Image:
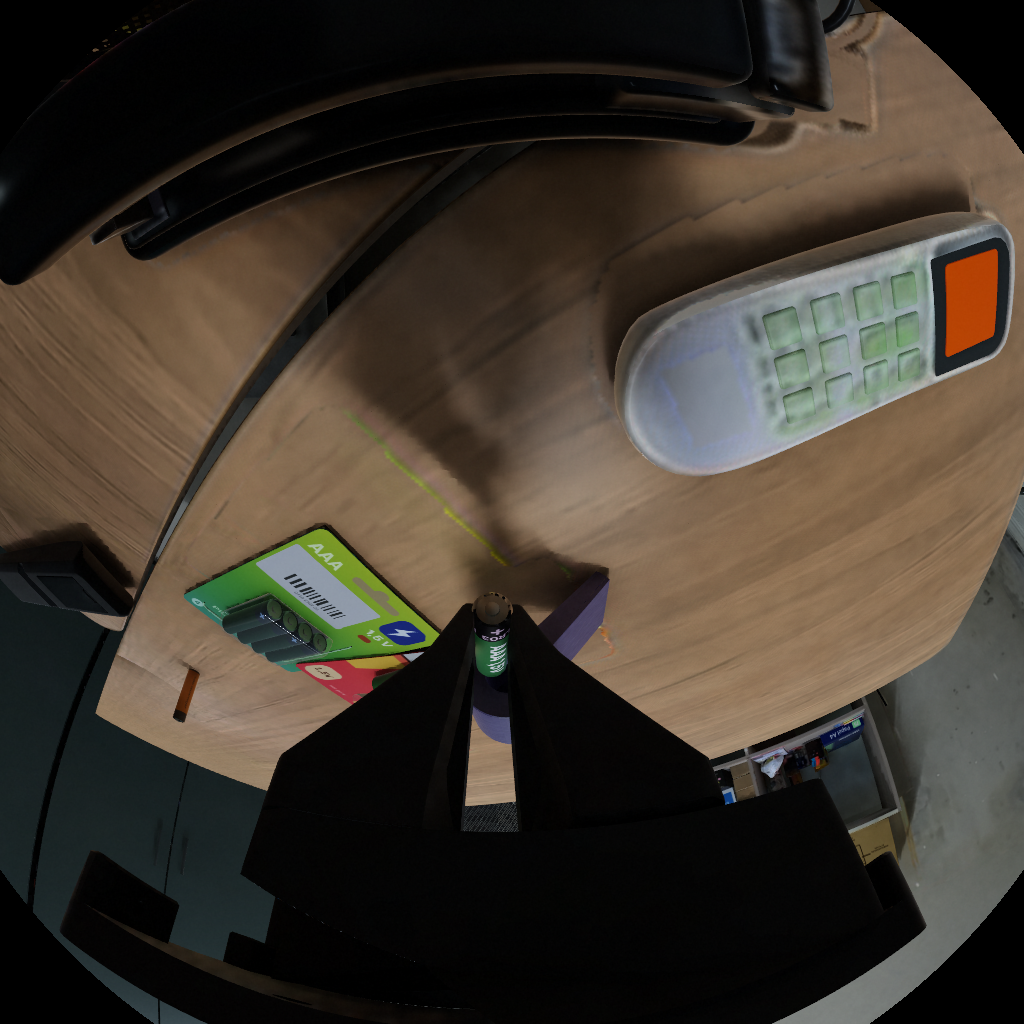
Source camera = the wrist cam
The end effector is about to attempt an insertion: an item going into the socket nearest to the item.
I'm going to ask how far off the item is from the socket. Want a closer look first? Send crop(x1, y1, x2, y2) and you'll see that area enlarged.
crop(420, 590, 570, 740)
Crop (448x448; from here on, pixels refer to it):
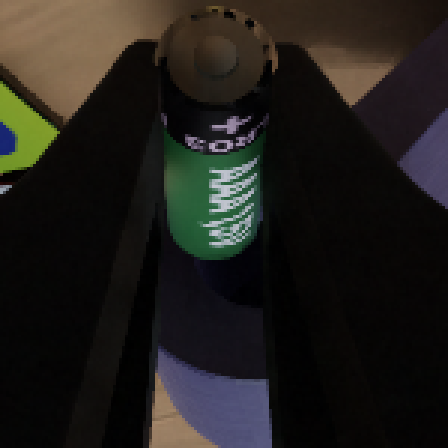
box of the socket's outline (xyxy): [192, 183, 331, 306]
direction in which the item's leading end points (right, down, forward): [-0.05, 0.62, 0.79]
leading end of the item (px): (213, 218)
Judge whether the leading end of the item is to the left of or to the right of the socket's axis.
left
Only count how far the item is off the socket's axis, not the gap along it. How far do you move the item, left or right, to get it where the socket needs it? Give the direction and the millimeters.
4.7 mm right
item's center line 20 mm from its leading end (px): (214, 157)
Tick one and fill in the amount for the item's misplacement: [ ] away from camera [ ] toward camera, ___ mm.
Away from camera, 2.7 mm
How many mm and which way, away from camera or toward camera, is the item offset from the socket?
2.7 mm away from the camera.
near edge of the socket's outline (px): (277, 304)
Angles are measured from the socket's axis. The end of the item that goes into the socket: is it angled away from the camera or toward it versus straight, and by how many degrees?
Away from the camera, 10°
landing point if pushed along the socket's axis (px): (217, 232)
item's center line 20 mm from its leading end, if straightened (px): (190, 131)
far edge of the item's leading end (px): (204, 177)
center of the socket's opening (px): (261, 243)
